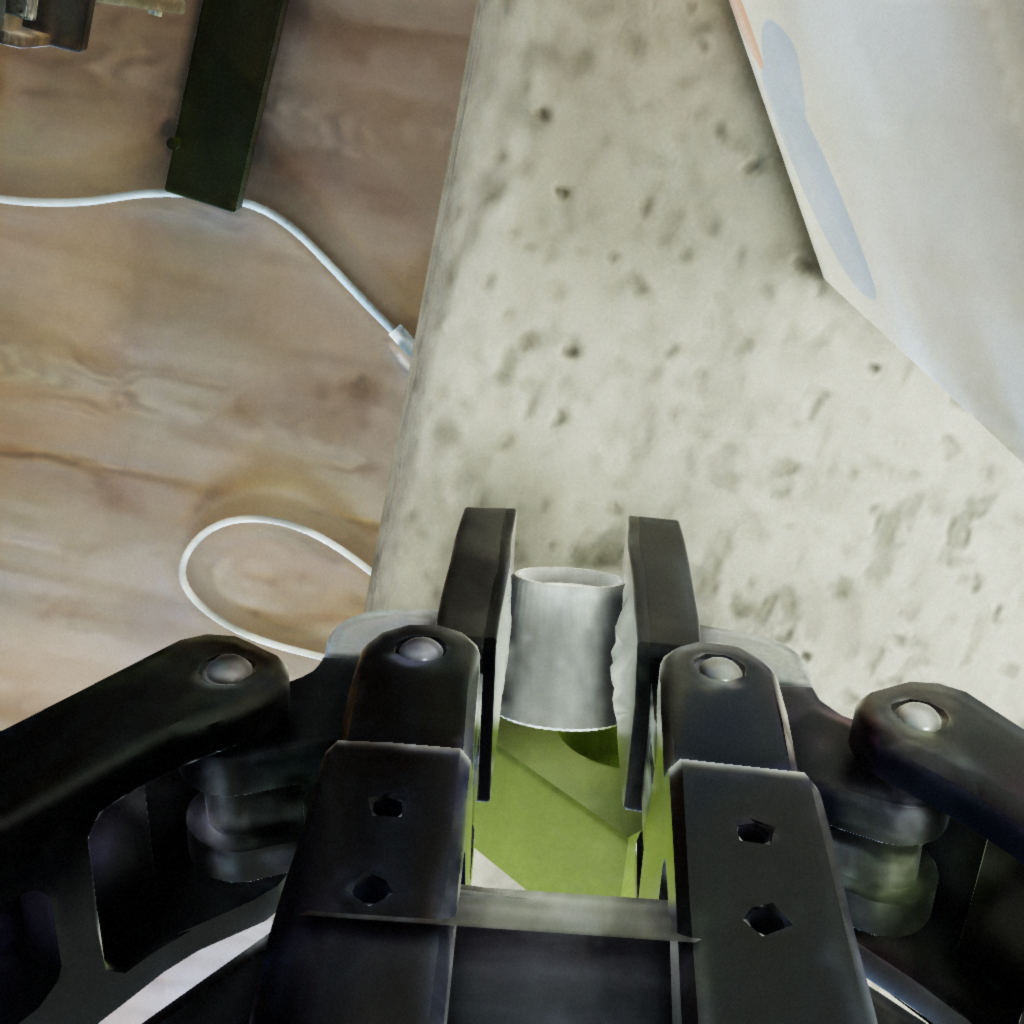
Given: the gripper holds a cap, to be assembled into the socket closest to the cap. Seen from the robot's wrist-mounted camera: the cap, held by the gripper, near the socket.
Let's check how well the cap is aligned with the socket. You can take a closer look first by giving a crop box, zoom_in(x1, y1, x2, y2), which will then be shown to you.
zoom_in(350, 520, 810, 980)
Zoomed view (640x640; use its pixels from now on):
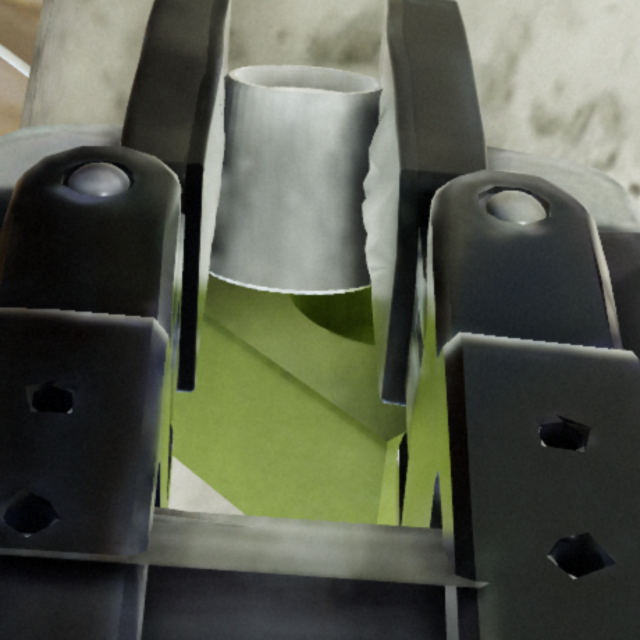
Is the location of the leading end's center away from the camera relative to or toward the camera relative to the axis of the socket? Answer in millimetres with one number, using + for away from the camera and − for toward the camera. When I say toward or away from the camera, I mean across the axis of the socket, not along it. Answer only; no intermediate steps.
-10.8
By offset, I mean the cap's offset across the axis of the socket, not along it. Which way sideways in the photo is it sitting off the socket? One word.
left
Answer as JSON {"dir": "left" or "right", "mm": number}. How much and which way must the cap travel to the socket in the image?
{"dir": "right", "mm": 9.4}
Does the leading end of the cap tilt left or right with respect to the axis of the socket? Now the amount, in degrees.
right, 3°
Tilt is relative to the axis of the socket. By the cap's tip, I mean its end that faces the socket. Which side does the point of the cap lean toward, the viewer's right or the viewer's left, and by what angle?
The viewer's right, 3°
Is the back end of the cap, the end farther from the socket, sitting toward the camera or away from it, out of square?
Away from it
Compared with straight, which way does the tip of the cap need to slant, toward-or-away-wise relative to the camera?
Away from the camera
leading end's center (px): (291, 267)
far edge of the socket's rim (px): (390, 241)
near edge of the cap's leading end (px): (283, 296)
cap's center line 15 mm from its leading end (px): (302, 110)
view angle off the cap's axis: 74°
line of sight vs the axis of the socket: 58°
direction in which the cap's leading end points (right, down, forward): [-0.06, 0.99, 0.12]
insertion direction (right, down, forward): [-0.08, 0.93, 0.37]
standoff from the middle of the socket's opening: 7.9 mm
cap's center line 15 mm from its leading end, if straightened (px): (306, 124)
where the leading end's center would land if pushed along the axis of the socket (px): (284, 338)
